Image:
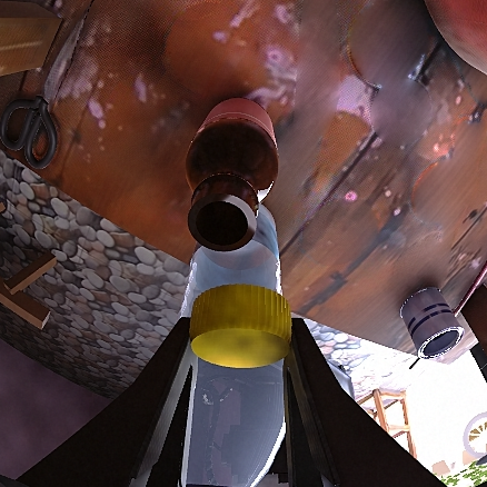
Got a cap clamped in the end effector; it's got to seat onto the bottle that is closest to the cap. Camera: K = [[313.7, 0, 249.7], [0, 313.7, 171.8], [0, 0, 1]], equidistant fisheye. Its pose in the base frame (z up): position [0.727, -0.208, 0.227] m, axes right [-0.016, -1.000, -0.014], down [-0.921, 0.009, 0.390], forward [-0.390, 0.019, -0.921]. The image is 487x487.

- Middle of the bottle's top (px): (221, 224)
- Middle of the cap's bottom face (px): (241, 311)
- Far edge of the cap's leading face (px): (237, 333)
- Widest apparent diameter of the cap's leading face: 98 px
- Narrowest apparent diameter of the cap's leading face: 50 px
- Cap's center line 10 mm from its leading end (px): (240, 339)
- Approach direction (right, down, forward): [0.01, -0.39, 0.92]
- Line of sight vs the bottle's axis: 33 degrees
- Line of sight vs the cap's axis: 59 degrees
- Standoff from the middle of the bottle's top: 27.5 mm
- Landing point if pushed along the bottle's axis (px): (244, 259)
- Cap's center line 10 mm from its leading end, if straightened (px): (240, 336)
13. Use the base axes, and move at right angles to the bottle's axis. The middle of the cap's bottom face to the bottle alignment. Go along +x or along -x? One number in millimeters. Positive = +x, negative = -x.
16.2
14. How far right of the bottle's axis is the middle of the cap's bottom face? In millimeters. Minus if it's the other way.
9.7
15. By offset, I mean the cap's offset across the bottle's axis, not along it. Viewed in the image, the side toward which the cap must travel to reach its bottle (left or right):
Left
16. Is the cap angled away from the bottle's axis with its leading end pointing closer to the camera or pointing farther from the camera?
Closer
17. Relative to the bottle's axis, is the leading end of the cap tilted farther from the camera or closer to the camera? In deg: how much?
10 degrees closer
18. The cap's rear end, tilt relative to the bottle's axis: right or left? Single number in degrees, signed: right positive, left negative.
1
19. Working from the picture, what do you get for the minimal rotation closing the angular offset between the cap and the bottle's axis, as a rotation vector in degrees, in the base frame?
[0, 10, 0]
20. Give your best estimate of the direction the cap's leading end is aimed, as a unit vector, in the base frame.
[0.17, 0.00, -0.98]
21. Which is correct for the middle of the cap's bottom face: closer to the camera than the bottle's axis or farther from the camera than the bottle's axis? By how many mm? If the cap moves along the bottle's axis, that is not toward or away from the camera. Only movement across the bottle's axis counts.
15.1 mm farther
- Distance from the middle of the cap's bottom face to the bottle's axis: 17.9 mm
